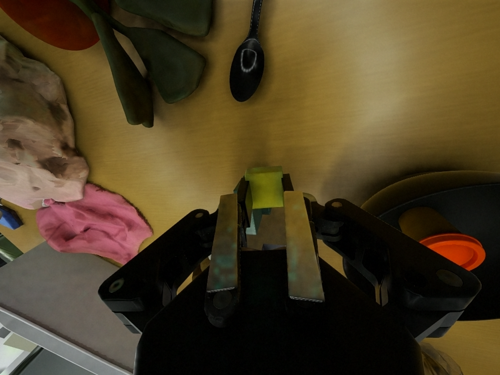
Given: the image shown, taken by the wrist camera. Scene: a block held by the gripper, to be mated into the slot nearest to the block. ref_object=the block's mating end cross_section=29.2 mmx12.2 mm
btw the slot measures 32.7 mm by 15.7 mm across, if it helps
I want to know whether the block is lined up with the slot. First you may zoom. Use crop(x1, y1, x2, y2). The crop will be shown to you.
crop(220, 130, 380, 290)
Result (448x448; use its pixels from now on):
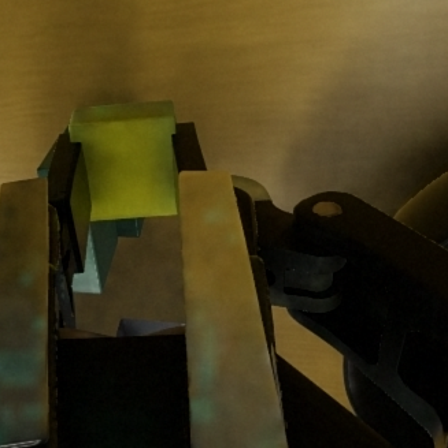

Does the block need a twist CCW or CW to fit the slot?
It needs an 11° twist CW.

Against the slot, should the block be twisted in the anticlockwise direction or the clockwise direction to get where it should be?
clockwise

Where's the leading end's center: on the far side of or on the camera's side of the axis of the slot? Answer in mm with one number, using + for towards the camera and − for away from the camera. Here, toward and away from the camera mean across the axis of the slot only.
2.9

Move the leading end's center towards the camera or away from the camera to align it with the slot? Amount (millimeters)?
Away, 2.9 mm

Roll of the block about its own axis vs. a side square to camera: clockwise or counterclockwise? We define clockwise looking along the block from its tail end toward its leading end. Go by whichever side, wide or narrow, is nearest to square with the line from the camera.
Clockwise

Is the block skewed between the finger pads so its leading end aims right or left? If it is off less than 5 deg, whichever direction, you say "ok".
ok

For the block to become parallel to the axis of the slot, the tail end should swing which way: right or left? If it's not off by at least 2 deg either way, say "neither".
neither

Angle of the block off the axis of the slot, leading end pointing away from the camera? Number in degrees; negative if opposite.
-1

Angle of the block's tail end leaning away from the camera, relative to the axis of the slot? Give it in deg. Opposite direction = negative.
1

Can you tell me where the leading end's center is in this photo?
(132, 208)

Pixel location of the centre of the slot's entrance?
(159, 337)

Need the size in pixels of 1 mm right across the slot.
2.7

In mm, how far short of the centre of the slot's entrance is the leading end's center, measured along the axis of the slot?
60.7 mm

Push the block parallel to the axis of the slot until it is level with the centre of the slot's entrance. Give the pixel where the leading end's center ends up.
(151, 345)

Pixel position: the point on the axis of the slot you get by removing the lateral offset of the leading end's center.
(142, 202)
